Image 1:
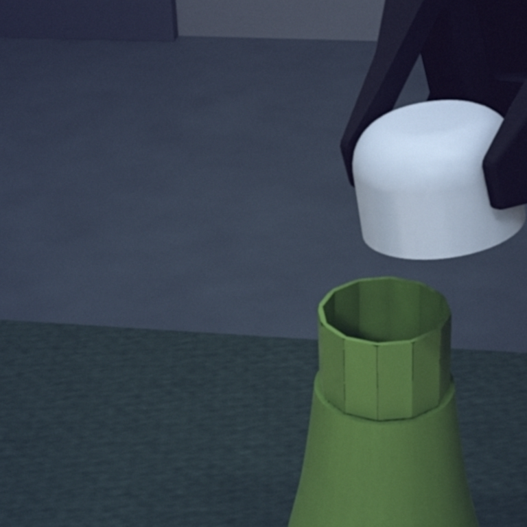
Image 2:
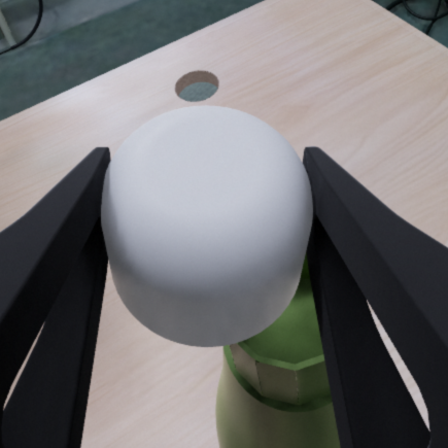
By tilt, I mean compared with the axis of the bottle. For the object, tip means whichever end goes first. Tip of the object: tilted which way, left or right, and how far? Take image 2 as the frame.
9° to the left

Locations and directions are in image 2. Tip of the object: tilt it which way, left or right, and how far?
9° to the right

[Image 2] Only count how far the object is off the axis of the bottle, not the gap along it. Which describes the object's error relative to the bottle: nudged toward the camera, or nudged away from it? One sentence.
It's nudged toward the camera.

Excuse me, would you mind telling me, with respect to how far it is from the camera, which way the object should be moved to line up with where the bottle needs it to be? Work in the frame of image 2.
Farther from the camera

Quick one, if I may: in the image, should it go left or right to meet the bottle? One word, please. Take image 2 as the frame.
right
